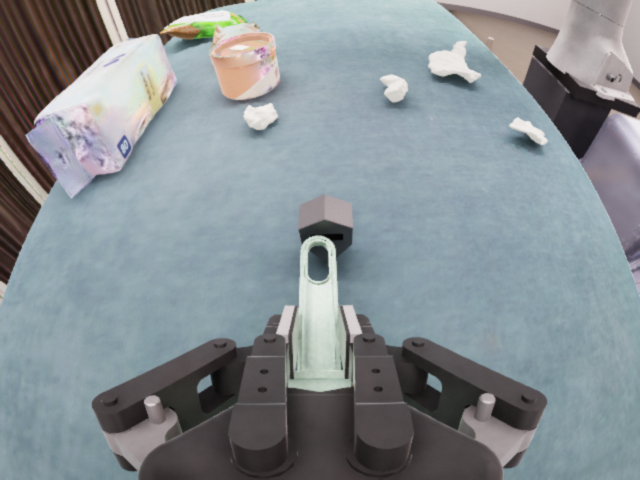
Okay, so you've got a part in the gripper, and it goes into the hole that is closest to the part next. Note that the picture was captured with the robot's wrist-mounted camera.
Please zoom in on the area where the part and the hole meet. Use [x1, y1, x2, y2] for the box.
[240, 180, 420, 360]
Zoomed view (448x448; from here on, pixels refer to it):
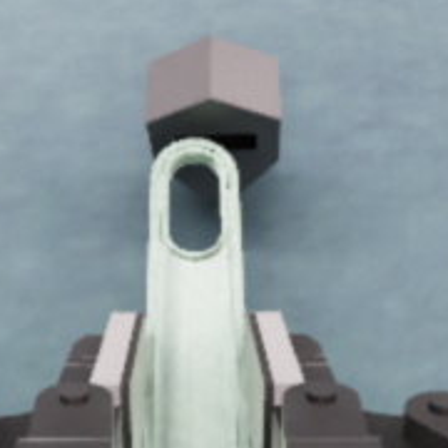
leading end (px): [194, 143]
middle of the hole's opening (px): [214, 142]
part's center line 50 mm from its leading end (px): [195, 346]
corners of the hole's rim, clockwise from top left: [171, 135], [256, 133], [256, 149], [174, 151]
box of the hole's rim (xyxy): [171, 133, 256, 151]
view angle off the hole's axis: 57°
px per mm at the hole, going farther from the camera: 2.2
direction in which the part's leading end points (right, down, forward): [-0.01, -0.88, 0.48]
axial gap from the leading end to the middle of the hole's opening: 3.9 mm
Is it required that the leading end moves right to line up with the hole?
yes
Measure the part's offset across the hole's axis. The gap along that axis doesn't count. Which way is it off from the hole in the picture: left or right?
Left
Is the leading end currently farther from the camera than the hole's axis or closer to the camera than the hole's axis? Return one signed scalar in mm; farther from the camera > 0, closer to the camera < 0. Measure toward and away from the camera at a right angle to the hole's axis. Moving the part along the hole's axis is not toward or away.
-5.7
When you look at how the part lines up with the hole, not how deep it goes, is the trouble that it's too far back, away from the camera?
No
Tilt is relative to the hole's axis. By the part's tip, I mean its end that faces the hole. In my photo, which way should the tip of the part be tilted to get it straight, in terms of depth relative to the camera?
Away from the camera
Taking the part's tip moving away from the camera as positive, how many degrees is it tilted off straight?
-4°
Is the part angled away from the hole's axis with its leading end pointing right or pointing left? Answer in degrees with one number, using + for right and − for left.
-1
